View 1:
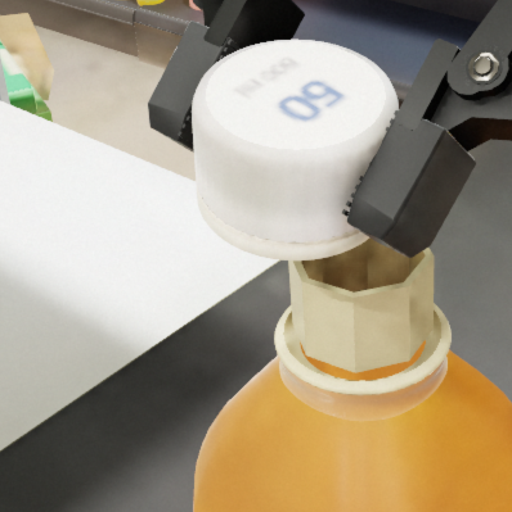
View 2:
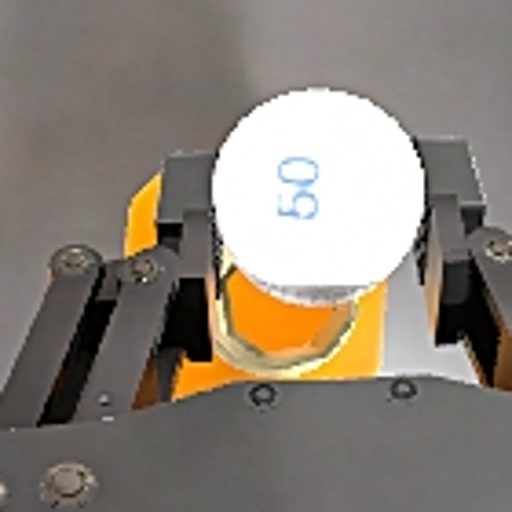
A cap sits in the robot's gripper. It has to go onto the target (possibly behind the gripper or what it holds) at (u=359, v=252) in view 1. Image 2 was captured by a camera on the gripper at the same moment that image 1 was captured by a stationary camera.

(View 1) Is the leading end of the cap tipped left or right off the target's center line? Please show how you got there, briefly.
Leading end at (295, 192)
20 mm back along its center line: (295, 96)
If it were straight, that would be at (288, 84)
The difference has a component of 7.1 px right
At about 6.44 px/mm, that's 7.1 / 6.44 = 1.1 mm
Its rear end leans asin(1.1 / 20) = 3° that way, so its leading end points left
=> left

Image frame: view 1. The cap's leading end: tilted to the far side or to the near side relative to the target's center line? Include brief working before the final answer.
If it were straight, the cap would be seen about 58° from end-on
It's seen about 48° from end-on
Its rear end leans 58 - 48 = 10° to the near side, so its leading end points to the far side
=> far side

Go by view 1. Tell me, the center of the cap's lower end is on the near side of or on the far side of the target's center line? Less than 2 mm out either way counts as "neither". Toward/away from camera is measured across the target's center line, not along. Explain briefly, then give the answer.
Leading end at (295, 192), target at (359, 252)
Gap along the axis ≈ 20.4 mm
Pushed straight on, it lands at (301, 291)
Its miss has a component of 36.1 px to the near side
Scale that way ≈ 3.3 px/mm
Offset = 36.1 / 3.3 = 10.9 mm
=> near side
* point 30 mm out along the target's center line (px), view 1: (355, 107)
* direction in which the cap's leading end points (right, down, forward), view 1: [-0.02, 0.76, 0.64]
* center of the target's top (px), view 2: (290, 297)
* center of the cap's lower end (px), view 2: (316, 210)
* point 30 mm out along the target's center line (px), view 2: (317, 302)
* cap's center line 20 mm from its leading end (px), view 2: (318, 190)
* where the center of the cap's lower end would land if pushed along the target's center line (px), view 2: (298, 216)

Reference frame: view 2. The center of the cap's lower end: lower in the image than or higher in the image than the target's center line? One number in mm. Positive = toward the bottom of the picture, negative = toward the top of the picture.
-15.2

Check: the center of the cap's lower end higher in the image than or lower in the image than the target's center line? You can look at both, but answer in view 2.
higher
